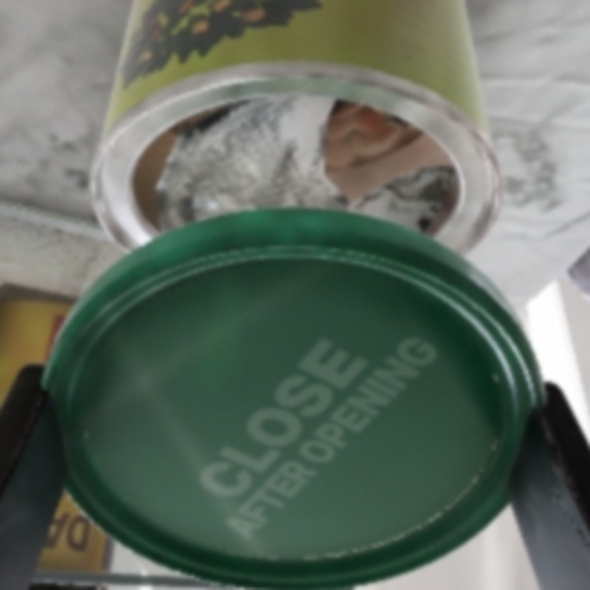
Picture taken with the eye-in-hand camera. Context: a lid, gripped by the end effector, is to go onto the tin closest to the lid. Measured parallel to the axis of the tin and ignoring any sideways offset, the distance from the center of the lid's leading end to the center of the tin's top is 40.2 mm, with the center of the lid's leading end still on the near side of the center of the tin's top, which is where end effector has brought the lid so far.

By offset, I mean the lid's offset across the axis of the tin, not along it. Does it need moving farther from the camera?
No.

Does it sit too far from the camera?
Yes.

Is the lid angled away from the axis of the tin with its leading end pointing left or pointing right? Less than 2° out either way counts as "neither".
neither

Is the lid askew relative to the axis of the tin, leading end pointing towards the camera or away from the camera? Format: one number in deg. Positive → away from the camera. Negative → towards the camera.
27

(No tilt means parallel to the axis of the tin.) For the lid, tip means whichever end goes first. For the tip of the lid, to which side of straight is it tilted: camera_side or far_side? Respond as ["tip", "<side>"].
["tip", "far_side"]
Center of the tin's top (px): (295, 219)
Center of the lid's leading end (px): (291, 417)
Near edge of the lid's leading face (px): (293, 206)
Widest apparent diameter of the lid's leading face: 487 px
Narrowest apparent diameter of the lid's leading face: 354 px
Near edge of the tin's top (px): (297, 71)
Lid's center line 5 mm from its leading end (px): (291, 439)
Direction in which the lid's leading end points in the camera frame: [0.00, -0.50, 0.87]
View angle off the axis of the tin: 58°
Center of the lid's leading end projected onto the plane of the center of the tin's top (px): (294, 229)
